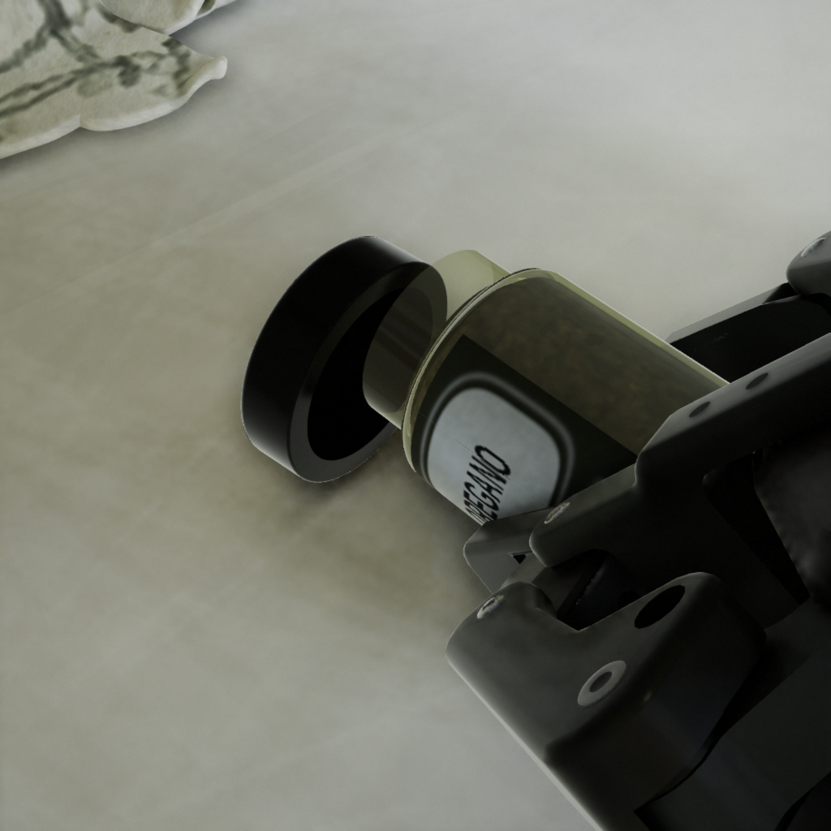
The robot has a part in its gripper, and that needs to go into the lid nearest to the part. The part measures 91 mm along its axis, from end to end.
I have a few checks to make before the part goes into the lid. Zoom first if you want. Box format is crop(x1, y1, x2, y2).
crop(230, 20, 740, 530)
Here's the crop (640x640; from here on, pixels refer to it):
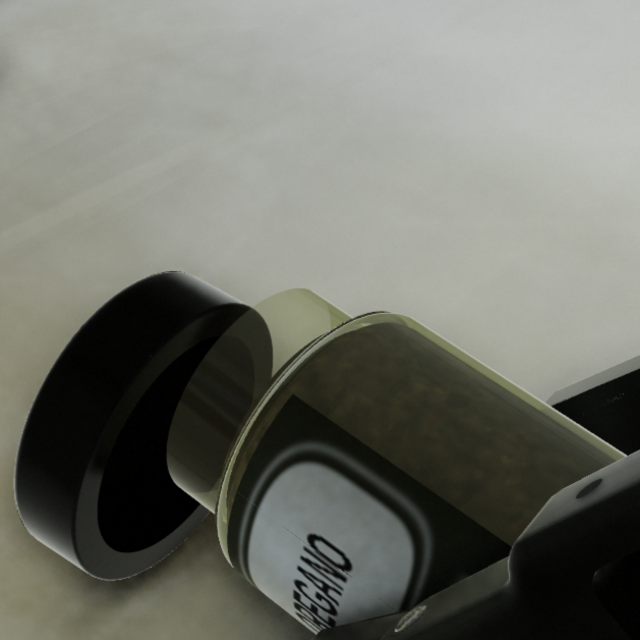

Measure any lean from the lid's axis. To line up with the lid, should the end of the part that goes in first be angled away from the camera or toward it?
toward

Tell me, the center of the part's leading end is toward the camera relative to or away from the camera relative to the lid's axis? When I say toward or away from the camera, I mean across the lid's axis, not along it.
Away

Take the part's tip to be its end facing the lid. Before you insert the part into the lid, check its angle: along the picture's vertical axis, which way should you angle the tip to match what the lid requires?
Down

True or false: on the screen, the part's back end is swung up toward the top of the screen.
False

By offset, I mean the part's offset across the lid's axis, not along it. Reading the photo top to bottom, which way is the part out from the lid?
Toward the top
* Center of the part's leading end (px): (251, 393)
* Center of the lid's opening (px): (179, 446)
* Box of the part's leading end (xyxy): [166, 288, 330, 492]
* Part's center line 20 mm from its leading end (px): (353, 465)
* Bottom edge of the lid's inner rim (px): (116, 552)
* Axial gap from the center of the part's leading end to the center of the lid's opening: 2.4 mm
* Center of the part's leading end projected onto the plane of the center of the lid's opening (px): (238, 385)
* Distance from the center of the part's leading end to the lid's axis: 13.7 mm
